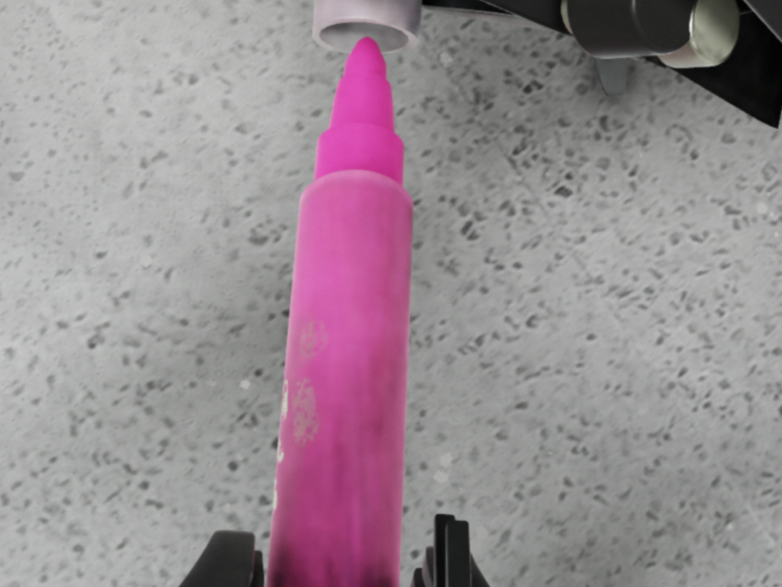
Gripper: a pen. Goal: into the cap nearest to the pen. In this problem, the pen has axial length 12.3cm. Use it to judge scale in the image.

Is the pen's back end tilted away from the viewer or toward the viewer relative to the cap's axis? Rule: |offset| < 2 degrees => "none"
Toward
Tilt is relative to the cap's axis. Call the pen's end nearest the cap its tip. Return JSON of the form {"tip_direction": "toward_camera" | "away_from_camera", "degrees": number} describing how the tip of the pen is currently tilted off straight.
{"tip_direction": "away_from_camera", "degrees": 17.4}
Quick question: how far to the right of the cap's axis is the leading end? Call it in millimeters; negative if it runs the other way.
0.5
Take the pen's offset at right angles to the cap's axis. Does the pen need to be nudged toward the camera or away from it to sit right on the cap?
Away from it
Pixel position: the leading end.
(367, 39)
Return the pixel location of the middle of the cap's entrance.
(363, 37)
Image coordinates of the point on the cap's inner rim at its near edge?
(364, 21)
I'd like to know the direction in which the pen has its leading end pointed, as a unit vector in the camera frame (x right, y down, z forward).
[0.06, -0.93, 0.37]
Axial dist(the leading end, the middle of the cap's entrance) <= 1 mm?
Yes
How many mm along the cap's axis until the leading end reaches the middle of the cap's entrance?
0.5 mm
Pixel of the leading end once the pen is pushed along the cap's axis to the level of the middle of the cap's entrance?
(367, 35)
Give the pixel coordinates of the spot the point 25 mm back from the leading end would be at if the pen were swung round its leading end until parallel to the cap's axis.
(356, 217)
